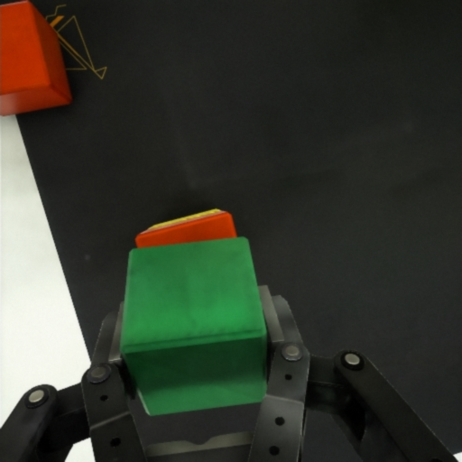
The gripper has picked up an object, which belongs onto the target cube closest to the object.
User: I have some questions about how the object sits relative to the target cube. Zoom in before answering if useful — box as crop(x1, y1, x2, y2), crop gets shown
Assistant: crop(110, 150, 370, 410)
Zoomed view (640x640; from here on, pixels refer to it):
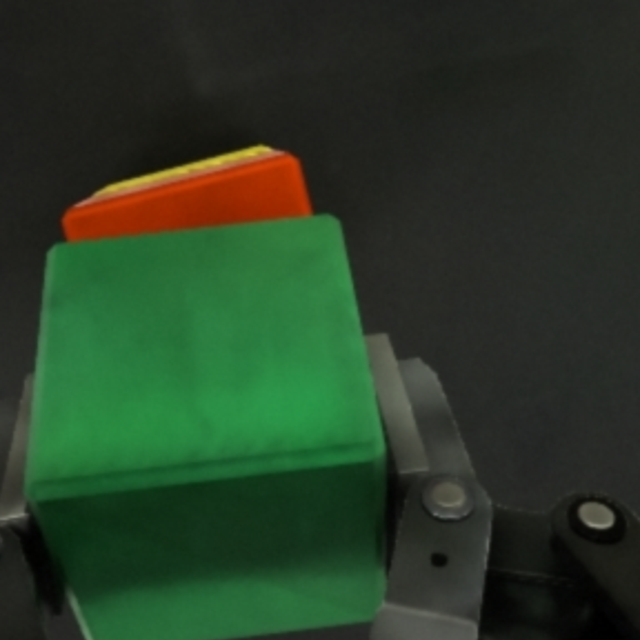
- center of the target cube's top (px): (209, 298)
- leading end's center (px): (209, 318)
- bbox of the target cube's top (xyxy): [61, 154, 352, 442]
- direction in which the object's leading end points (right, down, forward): [-0.10, -0.66, 0.74]
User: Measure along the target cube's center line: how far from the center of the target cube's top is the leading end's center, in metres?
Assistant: Hard to tell from nearly end-on: probably 0.0040 to 0.0270 m. A look from the side would settle it.
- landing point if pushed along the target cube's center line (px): (209, 300)
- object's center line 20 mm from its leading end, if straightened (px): (209, 340)
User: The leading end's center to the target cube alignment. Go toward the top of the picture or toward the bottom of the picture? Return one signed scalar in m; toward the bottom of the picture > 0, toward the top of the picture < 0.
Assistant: -0.0004
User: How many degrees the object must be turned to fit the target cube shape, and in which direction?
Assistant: 7° counterclockwise
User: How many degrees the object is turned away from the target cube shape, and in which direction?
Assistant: 7° clockwise
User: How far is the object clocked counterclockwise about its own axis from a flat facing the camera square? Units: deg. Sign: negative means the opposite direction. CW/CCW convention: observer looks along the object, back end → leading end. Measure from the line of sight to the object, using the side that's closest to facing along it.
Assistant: 4
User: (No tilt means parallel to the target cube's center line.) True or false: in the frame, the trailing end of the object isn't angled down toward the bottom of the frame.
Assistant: False
